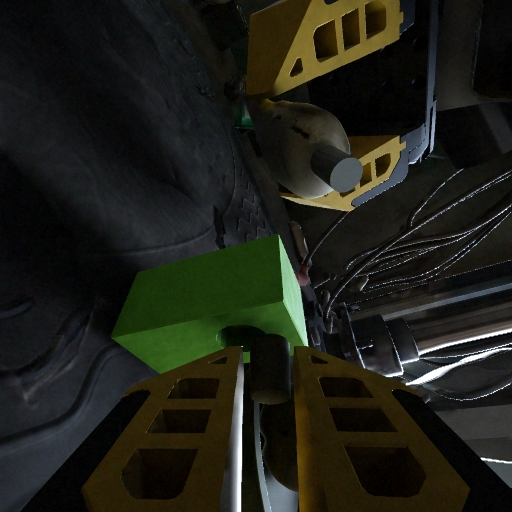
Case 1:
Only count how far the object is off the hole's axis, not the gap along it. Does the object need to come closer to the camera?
No.
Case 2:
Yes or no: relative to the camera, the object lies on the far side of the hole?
No
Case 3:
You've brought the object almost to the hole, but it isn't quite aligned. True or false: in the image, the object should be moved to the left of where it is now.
True
